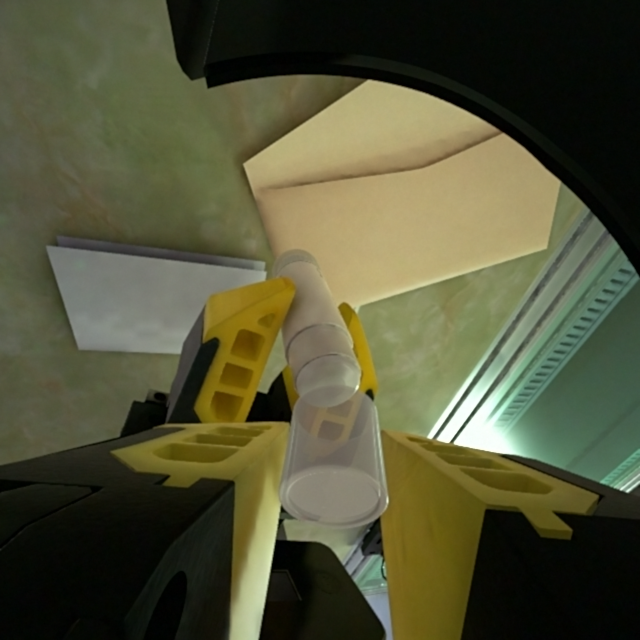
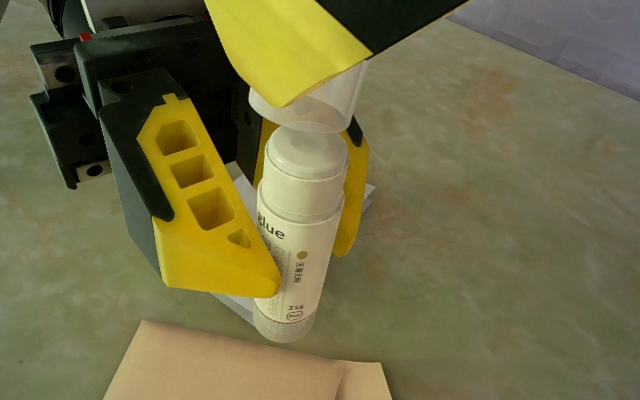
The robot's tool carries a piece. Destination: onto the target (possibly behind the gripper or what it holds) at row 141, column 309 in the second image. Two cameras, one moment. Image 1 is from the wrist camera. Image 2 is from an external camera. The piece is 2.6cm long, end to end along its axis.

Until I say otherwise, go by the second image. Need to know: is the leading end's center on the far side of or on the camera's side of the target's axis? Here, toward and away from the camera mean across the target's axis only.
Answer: far side
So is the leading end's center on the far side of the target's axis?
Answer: yes
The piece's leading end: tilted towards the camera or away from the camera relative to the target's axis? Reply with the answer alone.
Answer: towards
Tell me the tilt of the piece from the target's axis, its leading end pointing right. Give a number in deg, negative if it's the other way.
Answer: -7
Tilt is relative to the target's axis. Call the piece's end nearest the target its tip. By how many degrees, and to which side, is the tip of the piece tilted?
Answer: 7° to the left
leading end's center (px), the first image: [335, 415]
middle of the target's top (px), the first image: [331, 387]
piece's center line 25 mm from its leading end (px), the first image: [332, 496]
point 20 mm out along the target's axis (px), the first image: [348, 441]
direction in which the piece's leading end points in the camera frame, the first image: [0.06, -0.52, 0.85]
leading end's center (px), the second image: [299, 110]
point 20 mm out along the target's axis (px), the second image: [318, 71]
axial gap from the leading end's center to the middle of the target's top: 7.9 mm
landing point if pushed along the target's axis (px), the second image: [297, 135]
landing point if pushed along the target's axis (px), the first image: [329, 396]
